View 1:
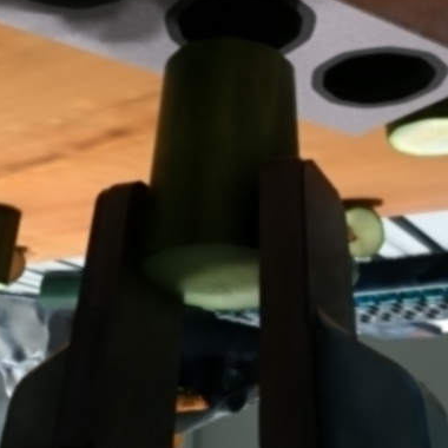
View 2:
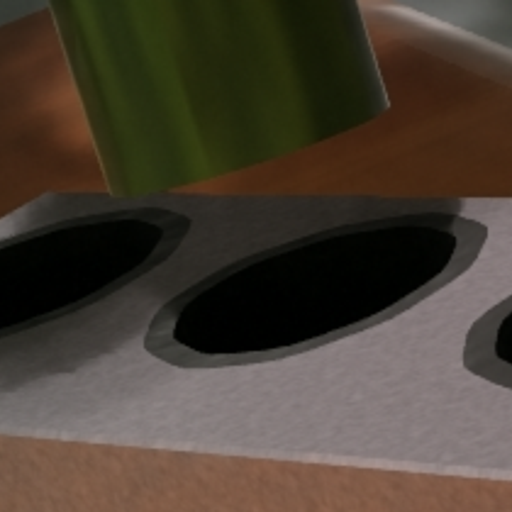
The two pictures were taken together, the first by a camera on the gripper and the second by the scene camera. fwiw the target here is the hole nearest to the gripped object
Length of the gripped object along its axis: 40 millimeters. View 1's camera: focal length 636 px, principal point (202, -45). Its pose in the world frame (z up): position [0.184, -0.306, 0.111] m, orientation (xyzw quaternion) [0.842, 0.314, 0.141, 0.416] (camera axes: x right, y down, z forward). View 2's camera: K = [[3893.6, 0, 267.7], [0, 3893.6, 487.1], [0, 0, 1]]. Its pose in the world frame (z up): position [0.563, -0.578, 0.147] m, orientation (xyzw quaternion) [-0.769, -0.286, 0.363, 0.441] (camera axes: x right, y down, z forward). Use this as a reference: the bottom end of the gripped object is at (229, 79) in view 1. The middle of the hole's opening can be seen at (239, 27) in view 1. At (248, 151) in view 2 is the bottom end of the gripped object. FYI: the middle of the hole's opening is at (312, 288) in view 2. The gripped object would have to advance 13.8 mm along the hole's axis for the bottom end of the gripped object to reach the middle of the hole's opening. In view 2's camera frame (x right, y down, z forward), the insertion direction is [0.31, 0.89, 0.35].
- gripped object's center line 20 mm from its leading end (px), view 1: (226, 166)
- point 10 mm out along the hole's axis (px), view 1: (240, 67)
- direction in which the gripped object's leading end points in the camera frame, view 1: [0.06, -0.67, 0.74]
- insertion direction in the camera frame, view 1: [0.02, -0.79, 0.61]
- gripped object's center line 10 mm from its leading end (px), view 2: (215, 48)
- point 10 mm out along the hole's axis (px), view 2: (280, 190)
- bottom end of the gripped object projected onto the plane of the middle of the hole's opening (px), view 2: (293, 285)
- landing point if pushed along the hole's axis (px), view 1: (229, 22)

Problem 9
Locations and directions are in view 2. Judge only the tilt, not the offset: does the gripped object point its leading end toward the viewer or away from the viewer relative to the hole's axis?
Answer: toward

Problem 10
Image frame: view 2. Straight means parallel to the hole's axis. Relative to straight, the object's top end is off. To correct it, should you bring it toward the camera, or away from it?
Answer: toward

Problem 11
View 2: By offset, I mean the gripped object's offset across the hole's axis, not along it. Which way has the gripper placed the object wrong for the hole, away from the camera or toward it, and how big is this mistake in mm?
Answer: Away from the camera, 2.8 mm.
